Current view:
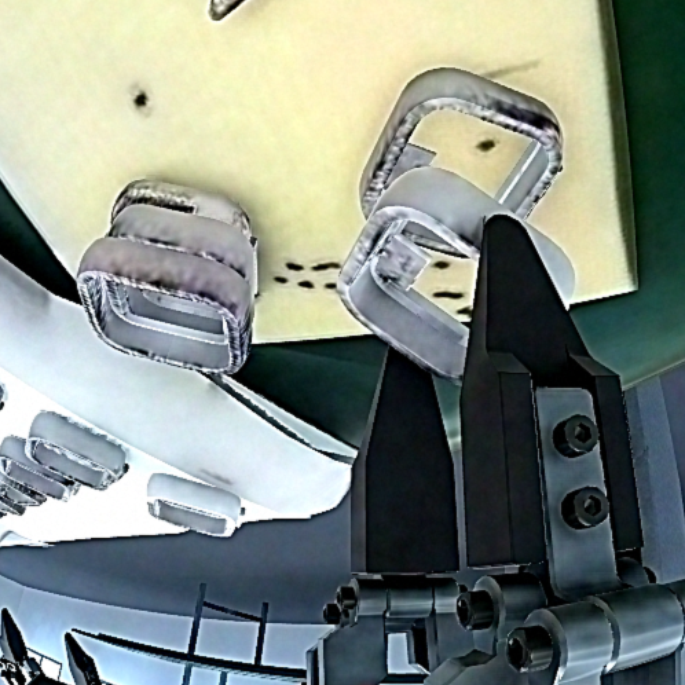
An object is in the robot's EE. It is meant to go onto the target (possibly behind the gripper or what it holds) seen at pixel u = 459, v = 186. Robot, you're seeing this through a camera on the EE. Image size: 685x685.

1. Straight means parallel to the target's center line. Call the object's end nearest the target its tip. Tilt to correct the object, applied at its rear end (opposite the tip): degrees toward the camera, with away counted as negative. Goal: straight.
-3°
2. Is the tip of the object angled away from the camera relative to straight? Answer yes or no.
yes
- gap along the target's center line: 25.6 mm
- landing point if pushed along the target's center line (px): (455, 192)
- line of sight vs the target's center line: 41°
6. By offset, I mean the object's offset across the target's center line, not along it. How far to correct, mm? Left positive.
-1.0 mm
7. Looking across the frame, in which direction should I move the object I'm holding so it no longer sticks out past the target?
To the right.
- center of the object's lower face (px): (457, 271)
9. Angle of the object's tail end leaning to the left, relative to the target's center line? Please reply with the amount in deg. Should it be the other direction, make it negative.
27
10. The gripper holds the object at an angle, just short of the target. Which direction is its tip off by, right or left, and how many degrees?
Right, 27 degrees
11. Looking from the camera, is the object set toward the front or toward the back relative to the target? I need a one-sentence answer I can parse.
It is set toward the back.
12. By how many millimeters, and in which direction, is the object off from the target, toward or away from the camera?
1.9 mm away from the camera
